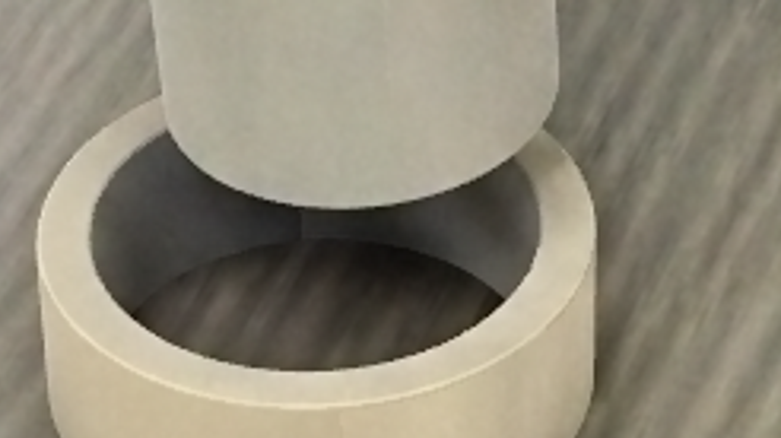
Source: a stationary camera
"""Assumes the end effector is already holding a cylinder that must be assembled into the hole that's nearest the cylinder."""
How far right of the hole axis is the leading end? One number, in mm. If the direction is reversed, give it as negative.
3.7

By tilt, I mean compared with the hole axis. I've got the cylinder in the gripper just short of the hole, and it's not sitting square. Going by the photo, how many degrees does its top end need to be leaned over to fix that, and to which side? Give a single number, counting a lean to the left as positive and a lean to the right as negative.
-3°

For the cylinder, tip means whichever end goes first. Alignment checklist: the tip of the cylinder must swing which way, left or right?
left

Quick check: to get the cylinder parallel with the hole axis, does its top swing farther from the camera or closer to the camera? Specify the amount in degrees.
Closer, 1°

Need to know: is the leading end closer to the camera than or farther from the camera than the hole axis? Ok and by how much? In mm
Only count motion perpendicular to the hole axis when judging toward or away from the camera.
Farther, 8.9 mm

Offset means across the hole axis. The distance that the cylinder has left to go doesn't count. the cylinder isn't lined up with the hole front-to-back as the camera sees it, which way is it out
back, away from the camera
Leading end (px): [360, 89]
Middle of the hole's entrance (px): [314, 224]
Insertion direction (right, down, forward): [0.06, 0.72, 0.69]
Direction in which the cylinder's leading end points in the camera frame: [0.11, 0.72, 0.68]
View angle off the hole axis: 52°
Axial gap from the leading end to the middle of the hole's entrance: 5.4 mm
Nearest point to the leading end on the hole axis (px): [312, 165]
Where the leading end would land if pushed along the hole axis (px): [362, 147]
